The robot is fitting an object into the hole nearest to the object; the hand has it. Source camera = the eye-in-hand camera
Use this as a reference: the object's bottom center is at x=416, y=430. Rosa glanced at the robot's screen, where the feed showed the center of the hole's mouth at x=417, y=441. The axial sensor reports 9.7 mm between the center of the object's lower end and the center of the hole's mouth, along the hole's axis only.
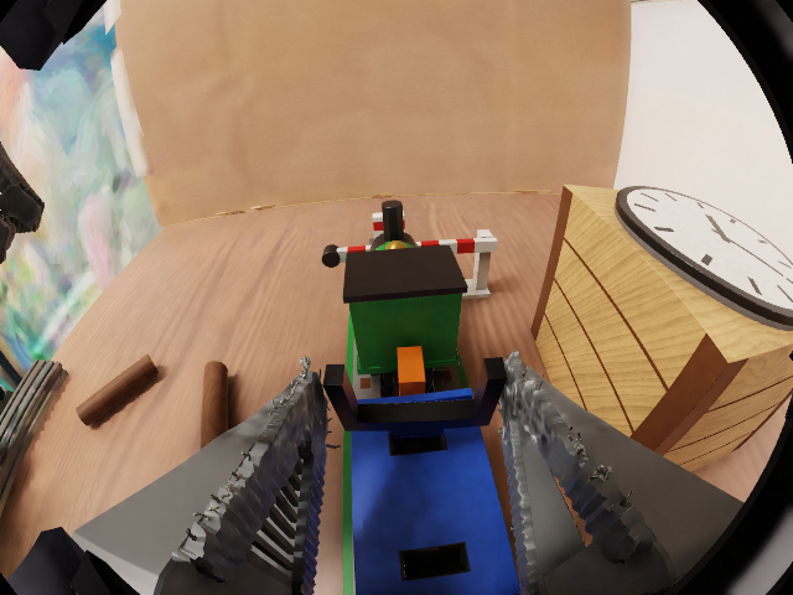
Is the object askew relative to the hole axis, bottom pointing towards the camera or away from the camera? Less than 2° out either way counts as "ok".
Away
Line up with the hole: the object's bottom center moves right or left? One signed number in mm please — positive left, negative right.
0
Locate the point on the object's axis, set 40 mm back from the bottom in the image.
x=414, y=378
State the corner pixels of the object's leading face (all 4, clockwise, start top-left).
x=392, y=422, x=440, y=420, x=441, y=437, x=392, y=439
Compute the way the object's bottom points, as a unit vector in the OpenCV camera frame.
[0.07, 0.72, 0.70]
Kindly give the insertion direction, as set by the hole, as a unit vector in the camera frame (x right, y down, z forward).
[0.05, 0.79, 0.61]
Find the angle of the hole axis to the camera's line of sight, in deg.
28°
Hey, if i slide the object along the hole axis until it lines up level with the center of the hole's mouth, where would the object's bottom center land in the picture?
x=416, y=441
